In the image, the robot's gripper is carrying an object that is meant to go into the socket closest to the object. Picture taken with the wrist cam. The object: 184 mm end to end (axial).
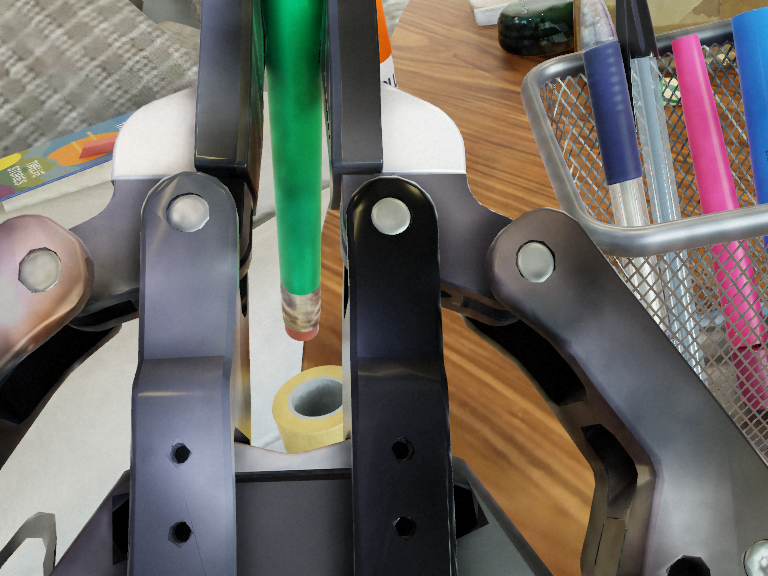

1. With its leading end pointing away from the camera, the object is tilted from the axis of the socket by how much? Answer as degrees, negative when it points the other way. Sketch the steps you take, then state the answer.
If it were straight, the object would be seen about 53° from end-on
It's seen about 27° from end-on
Its back end leans 53 - 27 = 26° towards the camera, so its leading end points away from the camera
So: +26

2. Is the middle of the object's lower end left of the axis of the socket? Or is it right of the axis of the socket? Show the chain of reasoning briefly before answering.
Leading end at (301, 328), socket at (318, 397)
Gap along the axis ≈ 22.8 mm
Pushed straight in, it lands at (322, 392)
Its miss has a component of 4.5 px right
Scale that way ≈ 3.71 px/mm
Offset = 4.5 / 3.71 = 1.2 mm
So: Right

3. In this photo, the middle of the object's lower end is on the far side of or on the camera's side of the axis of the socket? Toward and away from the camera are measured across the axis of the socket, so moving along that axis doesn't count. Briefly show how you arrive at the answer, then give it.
Leading end at (301, 328), socket at (318, 397)
Gap along the axis ≈ 22.8 mm
Pushed straight in, it lands at (322, 392)
Its miss has a component of 3.5 px away from the camera
Scale that way ≈ 2.43 px/mm
Offset = 3.5 / 2.43 = 1.4 mm
So: Far side

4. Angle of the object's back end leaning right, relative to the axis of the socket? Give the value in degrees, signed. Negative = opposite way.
+6
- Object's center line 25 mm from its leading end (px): (299, 279)
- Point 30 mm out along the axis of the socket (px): (291, 311)
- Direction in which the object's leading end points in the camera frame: [-0.06, 0.50, 0.87]
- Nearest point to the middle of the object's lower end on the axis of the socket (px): (298, 333)
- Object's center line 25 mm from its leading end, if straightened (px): (276, 248)
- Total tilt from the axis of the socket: 28 deg
